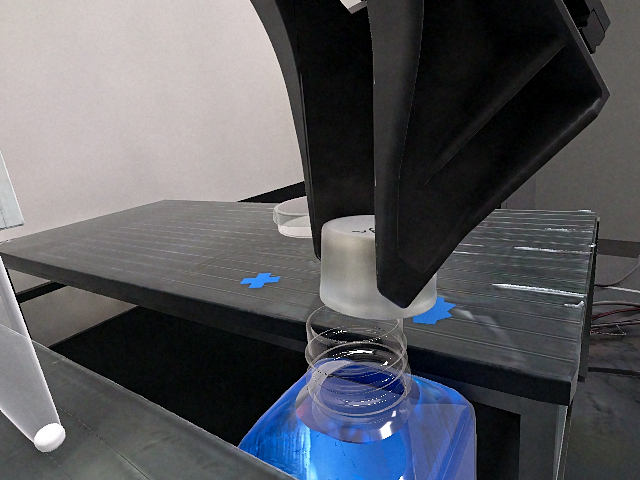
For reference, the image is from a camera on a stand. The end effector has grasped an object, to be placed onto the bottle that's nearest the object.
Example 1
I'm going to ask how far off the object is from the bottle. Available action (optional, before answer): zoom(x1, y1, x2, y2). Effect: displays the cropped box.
zoom(250, 180, 530, 460)
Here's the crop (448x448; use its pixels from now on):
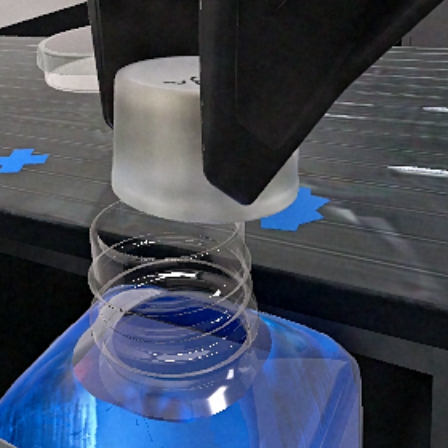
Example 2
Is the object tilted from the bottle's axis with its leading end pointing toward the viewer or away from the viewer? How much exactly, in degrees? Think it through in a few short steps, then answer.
If it were straight, the object would be seen about 65° from end-on
It's seen about 68° from end-on
Its top leans 68 - 65 = 3° away from the viewer, so its leading end points toward the viewer
Answer: 3 degrees toward
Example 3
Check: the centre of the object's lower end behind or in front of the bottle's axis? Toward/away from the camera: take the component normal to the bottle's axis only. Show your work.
Leading end at [203, 184], bottle at [165, 220]
Gap along the axis ≈ 6.0 mm
Pushed straight on, it lands at [205, 208]
Its miss has a component of 9.4 px away from the viewer
Scale that way ≈ 2.11 px/mm
Offset = 9.4 / 2.11 = 4.5 mm
Answer: behind
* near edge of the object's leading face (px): [210, 224]
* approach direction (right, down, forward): [0.11, 0.95, 0.28]
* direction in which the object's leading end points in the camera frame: [0.01, 0.97, 0.25]
